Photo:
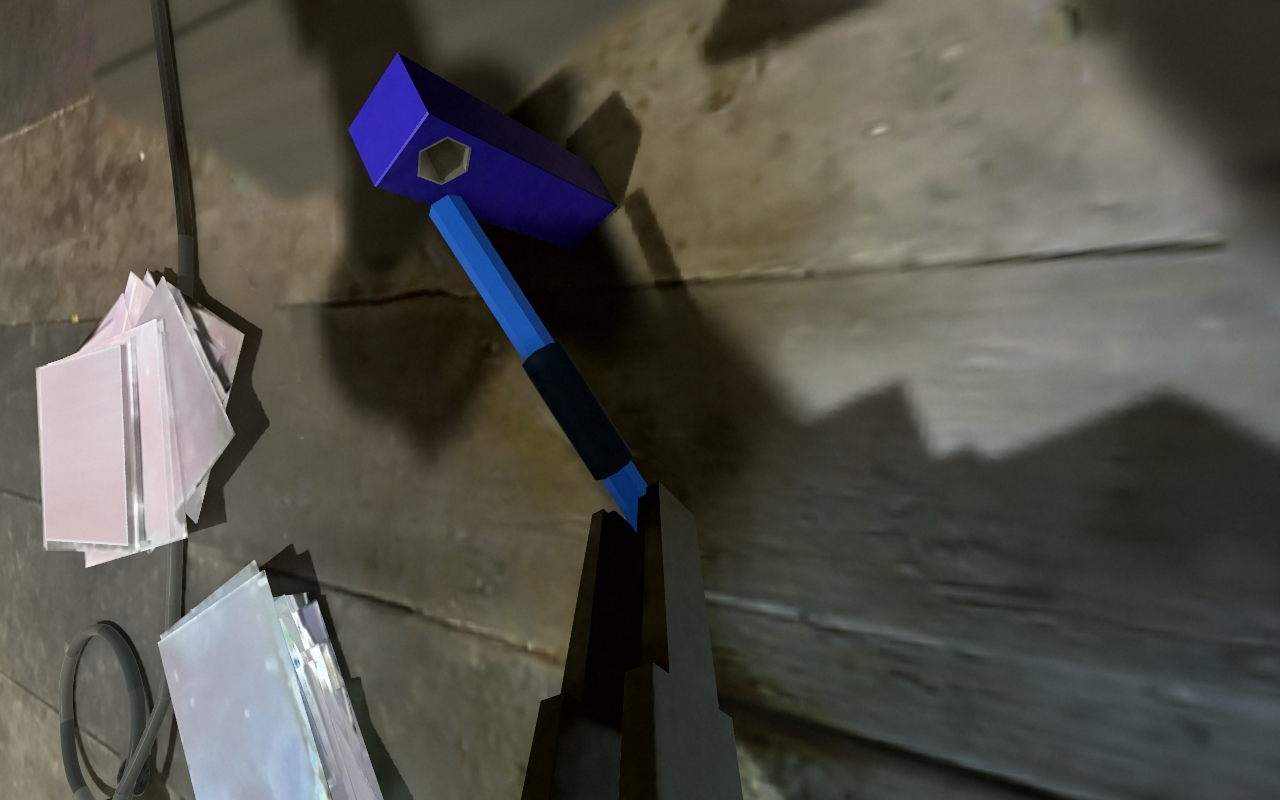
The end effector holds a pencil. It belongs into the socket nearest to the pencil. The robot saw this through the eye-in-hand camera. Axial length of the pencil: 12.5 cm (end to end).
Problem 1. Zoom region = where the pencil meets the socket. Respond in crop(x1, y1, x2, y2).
crop(310, 100, 520, 310)
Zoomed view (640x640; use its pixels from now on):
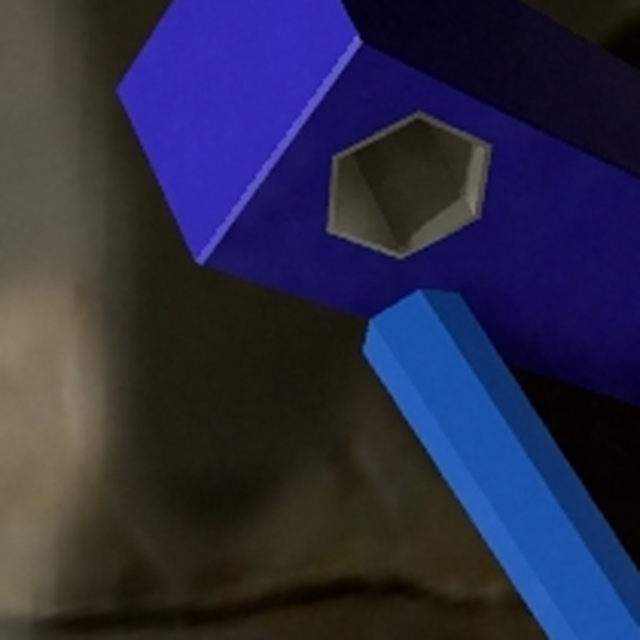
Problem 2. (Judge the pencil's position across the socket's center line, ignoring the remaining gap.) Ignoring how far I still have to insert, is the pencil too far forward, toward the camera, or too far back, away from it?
It's too far forward.
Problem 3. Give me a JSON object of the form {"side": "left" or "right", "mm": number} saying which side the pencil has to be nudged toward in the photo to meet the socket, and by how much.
{"side": "right", "mm": 5}
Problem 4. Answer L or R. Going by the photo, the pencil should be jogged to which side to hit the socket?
R
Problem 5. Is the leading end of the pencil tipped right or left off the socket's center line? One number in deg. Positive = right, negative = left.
-6
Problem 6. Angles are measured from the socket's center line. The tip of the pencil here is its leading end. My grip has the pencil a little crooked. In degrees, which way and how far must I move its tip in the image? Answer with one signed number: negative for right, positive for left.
-6°
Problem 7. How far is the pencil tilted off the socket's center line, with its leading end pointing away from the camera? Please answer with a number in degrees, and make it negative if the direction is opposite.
-15
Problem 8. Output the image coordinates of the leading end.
(410, 322)
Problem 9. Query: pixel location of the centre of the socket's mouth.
(409, 188)
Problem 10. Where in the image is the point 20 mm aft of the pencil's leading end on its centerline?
(542, 524)
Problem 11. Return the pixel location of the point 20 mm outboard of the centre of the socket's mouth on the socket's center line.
(499, 367)
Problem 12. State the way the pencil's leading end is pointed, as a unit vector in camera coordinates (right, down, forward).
[-0.54, -0.84, -0.04]
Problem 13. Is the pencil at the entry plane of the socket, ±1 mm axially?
No
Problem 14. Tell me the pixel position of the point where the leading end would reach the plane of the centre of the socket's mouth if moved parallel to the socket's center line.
(349, 196)
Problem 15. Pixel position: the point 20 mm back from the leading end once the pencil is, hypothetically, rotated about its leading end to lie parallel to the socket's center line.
(504, 512)
